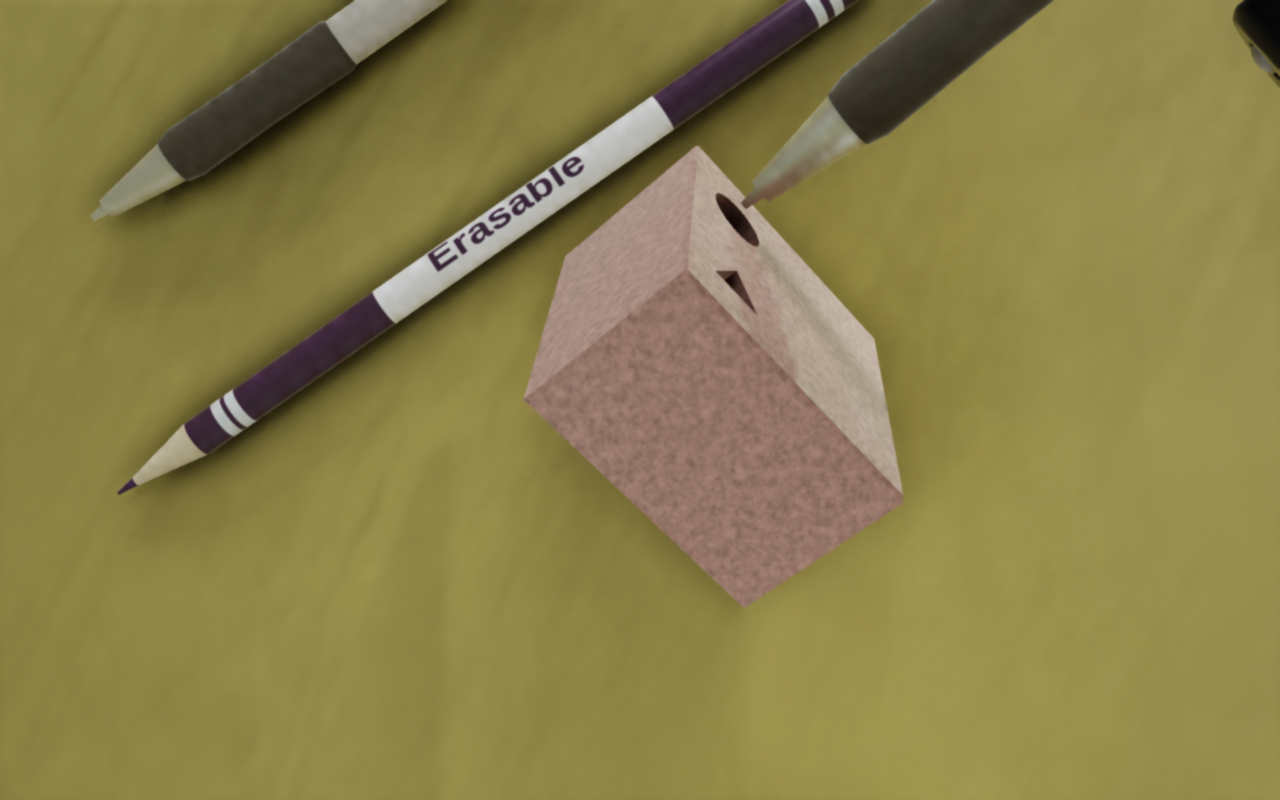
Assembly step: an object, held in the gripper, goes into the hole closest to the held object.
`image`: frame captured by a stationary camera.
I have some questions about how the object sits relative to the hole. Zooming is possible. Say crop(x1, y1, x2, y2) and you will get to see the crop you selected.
crop(620, 30, 920, 330)
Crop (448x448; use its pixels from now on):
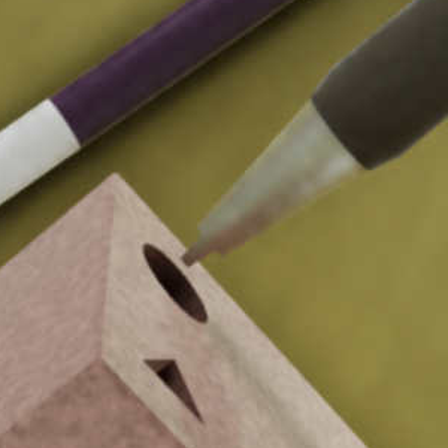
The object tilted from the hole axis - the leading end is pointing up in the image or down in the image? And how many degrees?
1° down
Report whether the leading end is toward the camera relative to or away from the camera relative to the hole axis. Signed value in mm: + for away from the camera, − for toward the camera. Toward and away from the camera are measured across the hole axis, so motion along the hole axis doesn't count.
2
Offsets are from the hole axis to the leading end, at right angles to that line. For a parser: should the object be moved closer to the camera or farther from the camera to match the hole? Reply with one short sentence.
It should be moved closer to the camera.
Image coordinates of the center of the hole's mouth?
[175, 283]
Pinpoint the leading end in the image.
[184, 262]
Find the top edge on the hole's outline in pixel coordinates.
[144, 243]
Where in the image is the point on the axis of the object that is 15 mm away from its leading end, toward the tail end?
[309, 158]
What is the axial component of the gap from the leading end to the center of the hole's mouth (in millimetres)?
2
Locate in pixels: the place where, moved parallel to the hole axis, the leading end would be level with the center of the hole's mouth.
[172, 272]
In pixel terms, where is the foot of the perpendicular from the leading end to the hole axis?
[188, 273]
